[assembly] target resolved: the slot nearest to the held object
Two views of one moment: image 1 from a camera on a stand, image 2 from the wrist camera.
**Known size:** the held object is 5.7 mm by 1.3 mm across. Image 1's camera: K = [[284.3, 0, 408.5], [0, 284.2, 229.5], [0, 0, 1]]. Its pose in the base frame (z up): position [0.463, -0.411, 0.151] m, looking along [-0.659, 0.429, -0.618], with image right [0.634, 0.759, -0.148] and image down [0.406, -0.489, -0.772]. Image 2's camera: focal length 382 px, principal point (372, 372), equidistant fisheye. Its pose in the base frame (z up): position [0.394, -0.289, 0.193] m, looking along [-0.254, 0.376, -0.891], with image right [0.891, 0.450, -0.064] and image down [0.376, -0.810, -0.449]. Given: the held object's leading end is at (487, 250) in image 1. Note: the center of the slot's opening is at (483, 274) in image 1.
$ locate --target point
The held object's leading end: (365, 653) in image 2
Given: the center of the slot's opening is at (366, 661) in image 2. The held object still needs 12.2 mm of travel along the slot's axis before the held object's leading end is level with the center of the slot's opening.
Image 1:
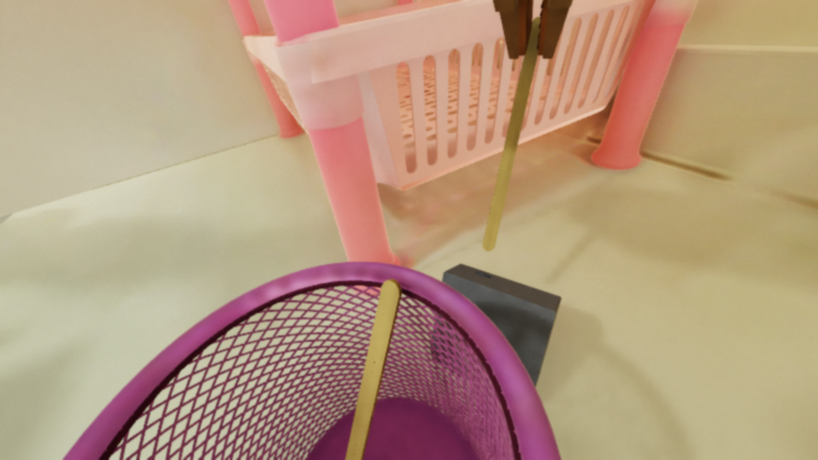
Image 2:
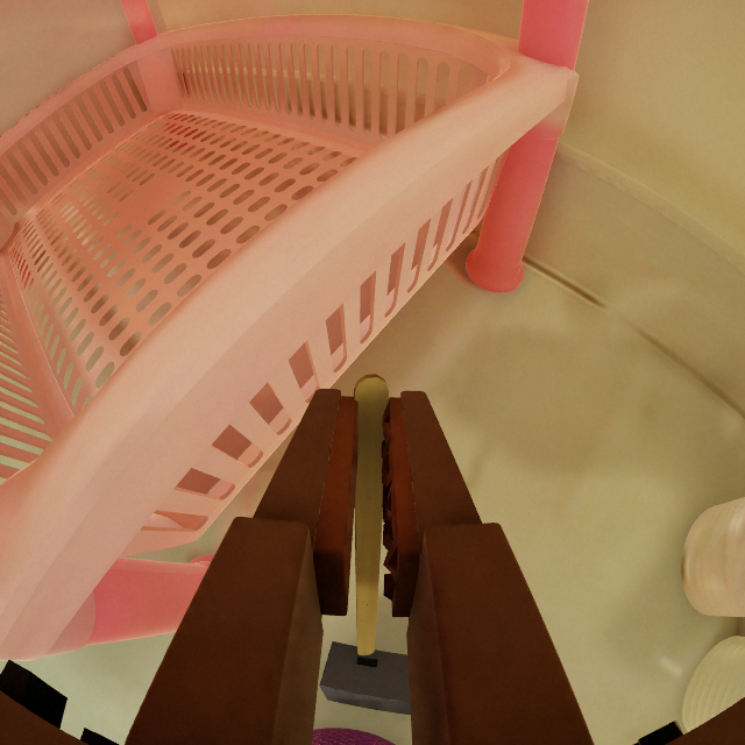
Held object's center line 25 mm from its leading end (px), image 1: (498, 199)
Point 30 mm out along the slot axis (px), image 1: (496, 215)
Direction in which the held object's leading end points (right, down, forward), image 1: [-0.19, 0.98, 0.09]
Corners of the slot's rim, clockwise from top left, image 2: (357, 655), (378, 659), (376, 667), (355, 663)
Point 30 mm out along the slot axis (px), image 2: (368, 640)
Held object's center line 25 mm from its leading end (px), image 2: (366, 623)
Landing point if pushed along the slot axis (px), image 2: (365, 661)
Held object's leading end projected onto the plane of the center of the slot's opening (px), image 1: (482, 274)

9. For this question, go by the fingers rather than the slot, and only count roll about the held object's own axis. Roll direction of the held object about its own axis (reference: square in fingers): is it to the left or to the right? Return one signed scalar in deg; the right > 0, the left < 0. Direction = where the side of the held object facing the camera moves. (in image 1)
11

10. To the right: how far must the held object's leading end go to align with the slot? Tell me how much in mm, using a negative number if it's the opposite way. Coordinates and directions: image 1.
0.5

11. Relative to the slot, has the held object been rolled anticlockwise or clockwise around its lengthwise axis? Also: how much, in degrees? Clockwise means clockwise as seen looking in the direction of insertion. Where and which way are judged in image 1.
21 deg anticlockwise

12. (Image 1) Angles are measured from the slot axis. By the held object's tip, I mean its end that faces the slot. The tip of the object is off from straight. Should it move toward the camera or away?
away

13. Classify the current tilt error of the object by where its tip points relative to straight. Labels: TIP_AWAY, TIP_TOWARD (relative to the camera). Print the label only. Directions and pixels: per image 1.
TIP_TOWARD

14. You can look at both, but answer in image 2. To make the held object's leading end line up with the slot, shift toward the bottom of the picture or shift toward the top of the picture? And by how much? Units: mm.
0.2 mm down

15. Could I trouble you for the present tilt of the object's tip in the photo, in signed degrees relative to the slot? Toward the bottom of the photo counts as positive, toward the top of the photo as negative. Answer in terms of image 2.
+8°
